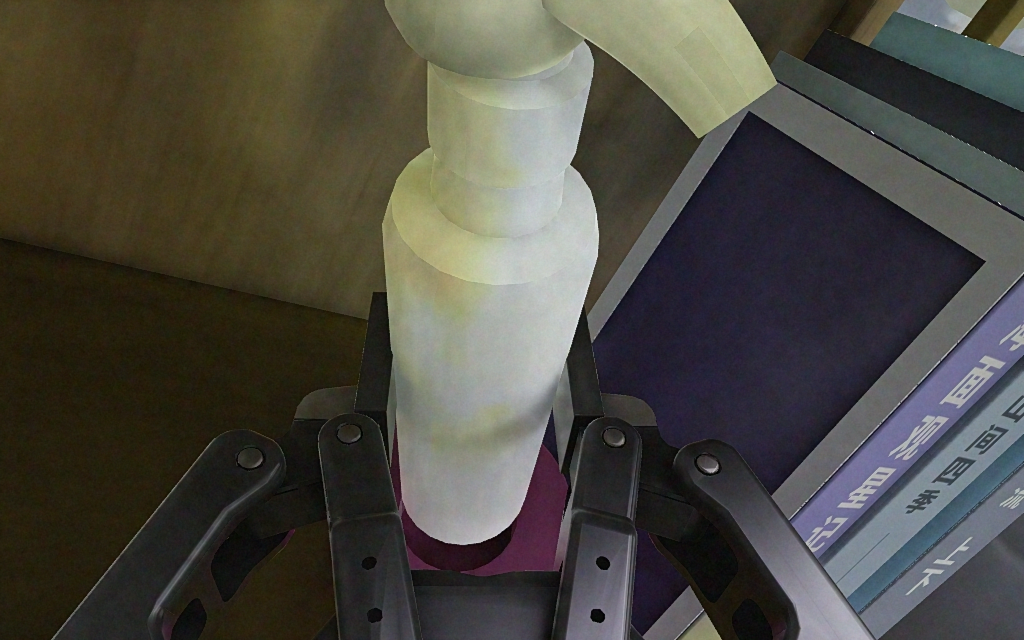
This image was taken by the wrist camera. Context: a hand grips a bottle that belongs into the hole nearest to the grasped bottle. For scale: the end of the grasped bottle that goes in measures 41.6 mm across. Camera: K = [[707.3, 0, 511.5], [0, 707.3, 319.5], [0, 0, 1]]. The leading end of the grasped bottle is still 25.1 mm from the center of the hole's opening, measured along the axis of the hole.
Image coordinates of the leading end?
(464,483)

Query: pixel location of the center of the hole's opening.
(458,511)

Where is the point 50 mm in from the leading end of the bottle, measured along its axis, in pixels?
(473,412)

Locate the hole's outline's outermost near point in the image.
(448,572)

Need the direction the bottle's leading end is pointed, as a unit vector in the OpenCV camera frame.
[-0.10, 0.58, 0.81]

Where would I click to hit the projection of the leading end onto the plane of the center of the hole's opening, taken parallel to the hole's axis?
(459,509)

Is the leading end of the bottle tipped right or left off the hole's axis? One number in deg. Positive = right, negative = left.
1.0

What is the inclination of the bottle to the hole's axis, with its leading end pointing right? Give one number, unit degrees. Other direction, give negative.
1.0

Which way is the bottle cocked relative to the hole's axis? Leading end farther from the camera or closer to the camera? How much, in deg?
Closer, 0.7°

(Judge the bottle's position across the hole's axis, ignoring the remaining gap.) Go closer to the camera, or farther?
Closer.
